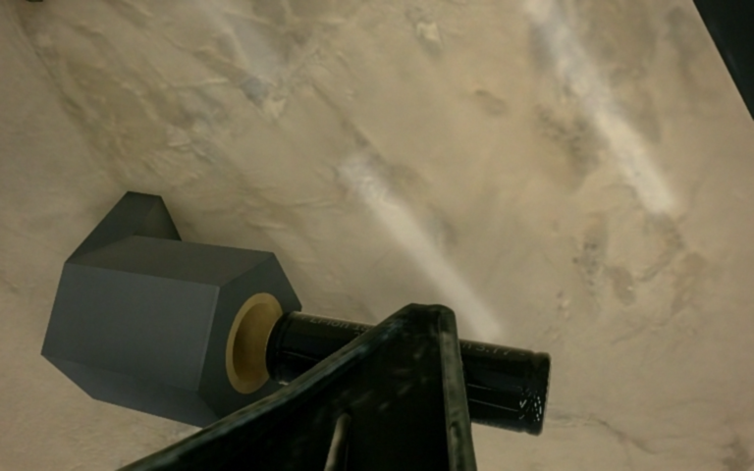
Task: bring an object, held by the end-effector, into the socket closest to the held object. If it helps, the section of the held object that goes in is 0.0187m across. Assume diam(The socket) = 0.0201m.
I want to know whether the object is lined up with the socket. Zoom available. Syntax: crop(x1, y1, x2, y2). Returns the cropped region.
crop(190, 61, 600, 471)
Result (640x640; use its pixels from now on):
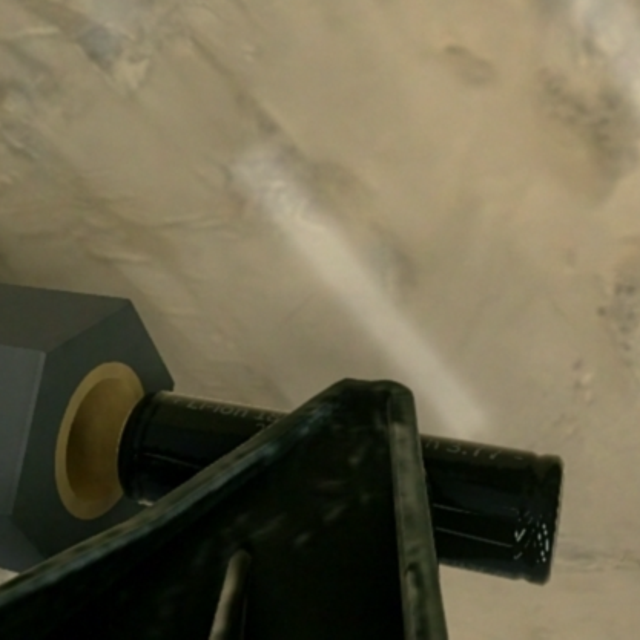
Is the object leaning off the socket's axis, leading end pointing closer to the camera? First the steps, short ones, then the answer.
Leading end at [139, 443]
50 mm back along its center line: [440, 502]
If it were straight, that would be at [437, 500]
The difference has a component of 3.7 px farther from the camera
At about 1.4 px/mm, that's 3.7 / 1.4 = 2.6 mm
Its back end leans asin(2.6 / 50) = 3° that way, so its leading end points closer to the camera
=> yes
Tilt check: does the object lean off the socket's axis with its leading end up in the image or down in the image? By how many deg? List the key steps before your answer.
Leading end at [139, 443]
50 mm back along its center line: [440, 502]
If it were straight, that would be at [437, 500]
The difference has a component of 1.6 px down in the image
At about 7.04 px/mm, that's 1.6 / 7.04 = 0.2 mm
Its back end leans asin(0.2 / 50) = 0° that way
=> 0°
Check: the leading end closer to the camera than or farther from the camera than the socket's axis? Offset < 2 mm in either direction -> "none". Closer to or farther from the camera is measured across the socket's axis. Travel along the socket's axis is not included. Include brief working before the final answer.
Leading end at [139, 443], socket at [104, 439]
Gap along the axis ≈ 2.8 mm
Pushed straight in, it lands at [124, 441]
Its miss has a component of 20.1 px farther from the camera
Scale that way ≈ 3.24 px/mm
Offset = 20.1 / 3.24 = 6.2 mm
=> farther
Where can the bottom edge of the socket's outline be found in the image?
[89, 503]
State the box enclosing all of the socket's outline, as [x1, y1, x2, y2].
[65, 378, 138, 503]
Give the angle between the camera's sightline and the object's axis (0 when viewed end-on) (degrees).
63°
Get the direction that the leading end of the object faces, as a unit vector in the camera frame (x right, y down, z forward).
[-0.94, -0.11, 0.33]
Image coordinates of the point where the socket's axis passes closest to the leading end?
[119, 442]
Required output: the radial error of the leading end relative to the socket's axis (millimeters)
6.2 mm
